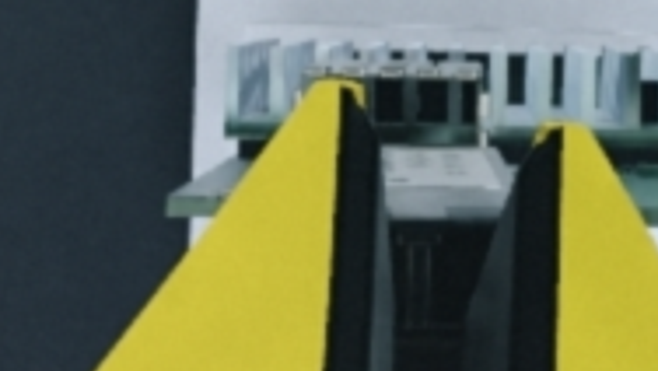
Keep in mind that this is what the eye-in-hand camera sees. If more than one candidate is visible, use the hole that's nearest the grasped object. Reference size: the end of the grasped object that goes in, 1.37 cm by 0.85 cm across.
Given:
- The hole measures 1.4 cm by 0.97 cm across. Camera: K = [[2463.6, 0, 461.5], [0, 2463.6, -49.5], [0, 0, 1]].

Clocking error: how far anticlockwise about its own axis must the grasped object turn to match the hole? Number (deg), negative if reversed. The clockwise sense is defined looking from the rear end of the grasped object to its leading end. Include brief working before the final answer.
Across its leading end, its midline runs from (321, 198) to (496, 200)
Matched to the hole, that would run from (321, 197) to (496, 200)
So it's rolled about 0°
Answer: 0
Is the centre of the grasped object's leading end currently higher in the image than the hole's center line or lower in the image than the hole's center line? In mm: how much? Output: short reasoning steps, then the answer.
Leading end at (408, 199), hole at (389, 138)
Gap along the axis ≈ 2.4 mm
Pushed straight in, it lands at (409, 196)
Its miss has a component of 57.9 px toward the bottom of the picture
Scale that way ≈ 12.64 px/mm
Offset = 57.9 / 12.64 = 4.6 mm
Answer: 4.6 mm lower
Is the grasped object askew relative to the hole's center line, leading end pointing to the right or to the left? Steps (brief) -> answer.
Leading end at (408, 199)
50 mm back along its center line: (417, 278)
If it were straight, that would be at (386, 266)
The difference has a component of 30.2 px to the right
At about 17.26 px/mm, that's 30.2 / 17.26 = 1.7 mm
Its rear end leans asin(1.7 / 50) = 2° that way, so its leading end points to the left
Answer: left
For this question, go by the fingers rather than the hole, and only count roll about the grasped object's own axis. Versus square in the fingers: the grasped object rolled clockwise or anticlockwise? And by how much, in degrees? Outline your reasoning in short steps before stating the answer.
Across its leading end, its midline runs from (321, 198) to (496, 200)
Square in the fingers, that would run from (321, 190) to (495, 207)
So it's rolled about 5° anticlockwise
Answer: 5° anticlockwise
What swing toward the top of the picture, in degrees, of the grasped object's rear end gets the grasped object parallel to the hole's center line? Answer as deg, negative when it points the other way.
1
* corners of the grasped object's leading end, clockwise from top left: (322, 143), (497, 146), (495, 254), (320, 252)
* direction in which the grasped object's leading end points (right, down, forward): [-0.03, 0.01, 1.00]
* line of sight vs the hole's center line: 4°
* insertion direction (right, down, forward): [0.00, 0.02, 1.00]
